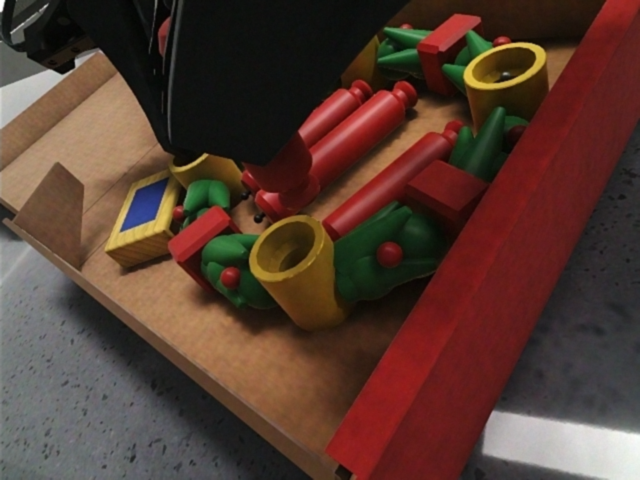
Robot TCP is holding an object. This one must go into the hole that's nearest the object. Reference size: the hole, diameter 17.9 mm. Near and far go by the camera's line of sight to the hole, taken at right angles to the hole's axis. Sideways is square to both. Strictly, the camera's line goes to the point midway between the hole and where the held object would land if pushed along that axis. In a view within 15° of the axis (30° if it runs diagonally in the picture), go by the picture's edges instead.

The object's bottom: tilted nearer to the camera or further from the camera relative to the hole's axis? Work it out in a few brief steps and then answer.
If it were straight, the object would be seen about 54° from end-on
It's seen about 51° from end-on
Its top leans 54 - 51 = 3° nearer to the camera, so its bottom points further from the camera
Final answer: Further
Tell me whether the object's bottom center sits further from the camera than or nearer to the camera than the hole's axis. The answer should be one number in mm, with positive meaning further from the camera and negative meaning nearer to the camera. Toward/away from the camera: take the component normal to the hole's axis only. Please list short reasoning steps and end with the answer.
Bottom at (301, 195), hole at (285, 246)
Gap along the axis ≈ 9.2 mm
Pushed straight in, it lands at (315, 217)
Its miss has a component of 6.9 px further from the camera
Scale that way ≈ 2.22 px/mm
Offset = 6.9 / 2.22 = 3.1 mm
Final answer: 3.1
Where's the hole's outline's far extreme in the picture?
(274, 229)
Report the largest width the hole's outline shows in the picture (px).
66 px
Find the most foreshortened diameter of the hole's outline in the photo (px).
42 px
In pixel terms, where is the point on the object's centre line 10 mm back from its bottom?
(285, 169)
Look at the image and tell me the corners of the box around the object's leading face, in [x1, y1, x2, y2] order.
[282, 178, 321, 212]
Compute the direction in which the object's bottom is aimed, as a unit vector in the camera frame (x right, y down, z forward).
[0.40, 0.59, 0.70]
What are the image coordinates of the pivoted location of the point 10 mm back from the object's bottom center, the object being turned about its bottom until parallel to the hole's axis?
(285, 168)
